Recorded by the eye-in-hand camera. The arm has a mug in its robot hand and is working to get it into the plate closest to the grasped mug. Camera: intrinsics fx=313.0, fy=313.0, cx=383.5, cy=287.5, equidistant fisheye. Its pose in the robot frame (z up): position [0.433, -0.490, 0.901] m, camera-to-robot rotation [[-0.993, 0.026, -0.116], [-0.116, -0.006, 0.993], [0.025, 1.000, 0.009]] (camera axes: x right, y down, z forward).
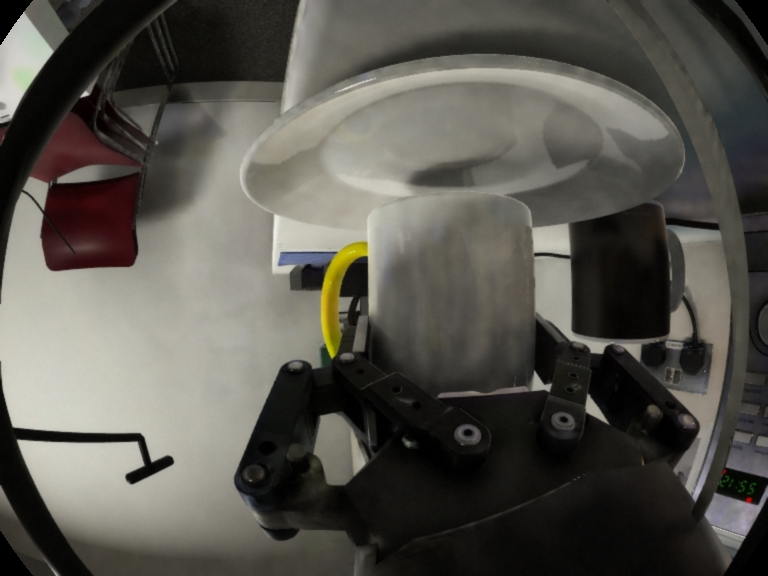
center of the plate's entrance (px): (465, 199)
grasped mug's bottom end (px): (449, 215)
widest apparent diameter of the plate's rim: 431 px
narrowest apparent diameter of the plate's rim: 159 px
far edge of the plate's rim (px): (463, 232)
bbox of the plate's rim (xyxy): [248, 70, 678, 232]
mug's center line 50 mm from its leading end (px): (452, 316)
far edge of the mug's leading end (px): (451, 230)
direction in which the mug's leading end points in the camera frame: [-0.02, -1.00, 0.02]
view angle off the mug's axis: 75.8 degrees
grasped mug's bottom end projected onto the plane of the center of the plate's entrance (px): (448, 208)

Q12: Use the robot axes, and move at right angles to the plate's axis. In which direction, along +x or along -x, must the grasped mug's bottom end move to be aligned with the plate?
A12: -x

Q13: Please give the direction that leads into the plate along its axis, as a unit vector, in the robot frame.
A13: [0.00, 0.00, -1.00]

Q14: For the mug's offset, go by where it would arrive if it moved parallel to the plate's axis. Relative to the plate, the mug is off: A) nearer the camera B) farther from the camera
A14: B

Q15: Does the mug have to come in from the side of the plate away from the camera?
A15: Yes

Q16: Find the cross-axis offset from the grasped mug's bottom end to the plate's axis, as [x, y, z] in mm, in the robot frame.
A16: [-2.5, -16.9, 0.0]

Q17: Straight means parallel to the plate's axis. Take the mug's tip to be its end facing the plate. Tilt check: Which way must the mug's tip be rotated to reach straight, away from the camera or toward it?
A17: The tip must be rotated 1.8° toward the camera.

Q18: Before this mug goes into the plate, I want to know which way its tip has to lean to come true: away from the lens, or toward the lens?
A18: Toward the lens

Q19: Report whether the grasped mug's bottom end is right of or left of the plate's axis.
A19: left

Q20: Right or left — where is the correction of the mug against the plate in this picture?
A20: Right

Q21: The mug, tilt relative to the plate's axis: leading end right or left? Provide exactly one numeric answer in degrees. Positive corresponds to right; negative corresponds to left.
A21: 0.0
